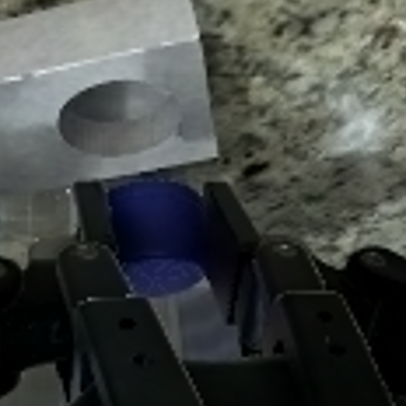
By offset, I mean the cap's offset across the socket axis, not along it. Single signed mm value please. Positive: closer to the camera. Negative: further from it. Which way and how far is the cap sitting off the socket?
-3.8

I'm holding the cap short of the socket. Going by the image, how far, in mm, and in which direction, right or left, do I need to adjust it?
5.0 mm, left
